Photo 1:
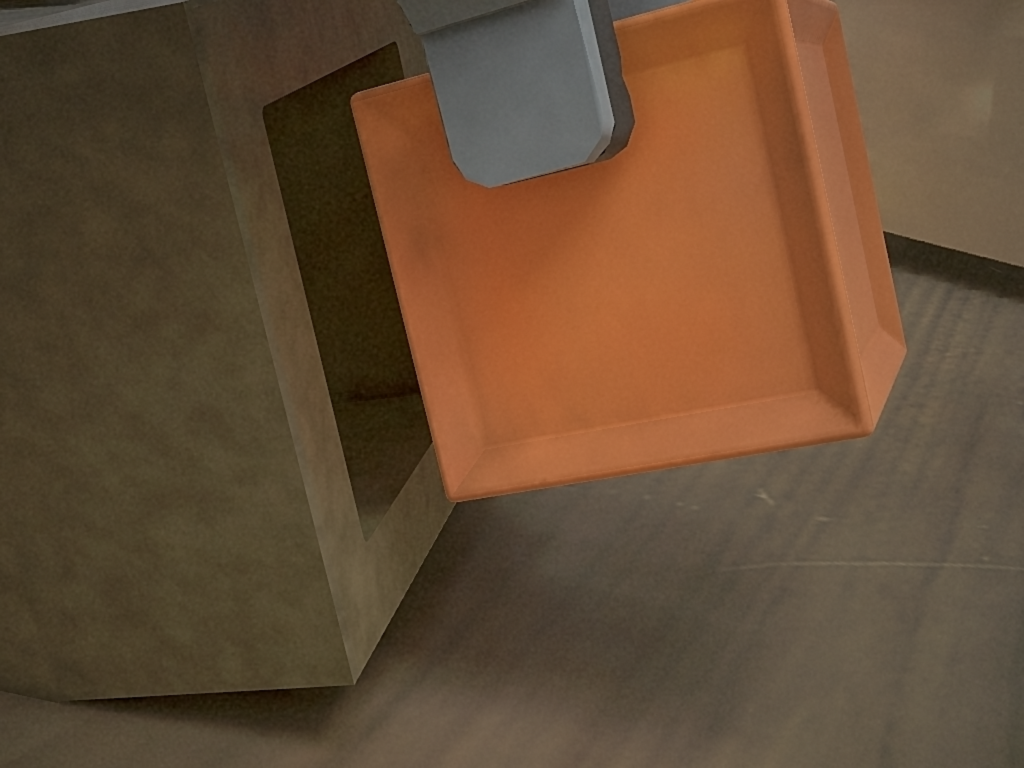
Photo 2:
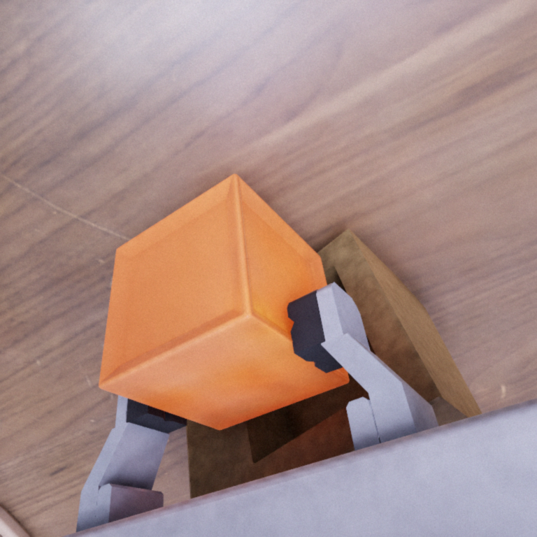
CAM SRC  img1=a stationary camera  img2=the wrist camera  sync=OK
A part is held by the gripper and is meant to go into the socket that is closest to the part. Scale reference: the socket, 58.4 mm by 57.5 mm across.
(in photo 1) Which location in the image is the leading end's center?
(470,277)
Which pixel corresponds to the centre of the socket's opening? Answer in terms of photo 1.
(382,271)
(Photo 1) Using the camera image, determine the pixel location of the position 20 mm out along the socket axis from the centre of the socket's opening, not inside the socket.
(517,253)
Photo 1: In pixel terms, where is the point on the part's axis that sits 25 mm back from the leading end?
(638,240)
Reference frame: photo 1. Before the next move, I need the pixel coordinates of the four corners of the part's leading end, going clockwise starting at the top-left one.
(344,94), (491,91), (566,416), (445,505)
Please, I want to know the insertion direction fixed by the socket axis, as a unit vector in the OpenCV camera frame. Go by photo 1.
[-0.96, 0.10, 0.25]
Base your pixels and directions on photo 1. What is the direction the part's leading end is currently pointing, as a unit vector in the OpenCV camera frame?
[-0.92, 0.17, 0.36]
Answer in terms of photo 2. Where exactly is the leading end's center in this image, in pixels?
(272,340)
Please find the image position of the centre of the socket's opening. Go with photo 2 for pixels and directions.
(296,357)
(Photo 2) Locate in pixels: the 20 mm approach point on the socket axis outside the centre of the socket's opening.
(262,336)
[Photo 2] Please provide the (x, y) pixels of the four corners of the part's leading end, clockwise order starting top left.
(214,310), (321,256), (351,383), (219,431)
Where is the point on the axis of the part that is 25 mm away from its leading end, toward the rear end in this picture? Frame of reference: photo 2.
(230,314)
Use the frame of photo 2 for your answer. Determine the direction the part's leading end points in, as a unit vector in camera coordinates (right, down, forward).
[0.56, 0.46, 0.68]
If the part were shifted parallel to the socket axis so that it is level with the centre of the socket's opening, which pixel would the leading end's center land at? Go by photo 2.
(292,353)
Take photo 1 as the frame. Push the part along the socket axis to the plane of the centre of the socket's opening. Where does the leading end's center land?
(388,287)
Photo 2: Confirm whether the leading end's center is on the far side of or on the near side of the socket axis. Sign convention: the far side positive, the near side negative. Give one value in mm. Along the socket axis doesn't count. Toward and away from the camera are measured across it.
2.8
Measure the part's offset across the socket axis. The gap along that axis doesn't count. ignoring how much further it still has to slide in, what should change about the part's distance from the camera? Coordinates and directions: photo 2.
make it closer
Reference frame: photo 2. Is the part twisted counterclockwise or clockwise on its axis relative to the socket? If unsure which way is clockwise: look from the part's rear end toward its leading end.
Clockwise
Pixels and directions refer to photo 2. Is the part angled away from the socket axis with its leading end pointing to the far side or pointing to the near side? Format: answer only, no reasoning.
Far side
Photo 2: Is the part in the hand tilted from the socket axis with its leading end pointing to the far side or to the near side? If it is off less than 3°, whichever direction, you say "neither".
Far side
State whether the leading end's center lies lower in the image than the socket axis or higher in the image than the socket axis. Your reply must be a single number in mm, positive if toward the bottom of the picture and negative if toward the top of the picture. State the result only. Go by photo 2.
-0.7
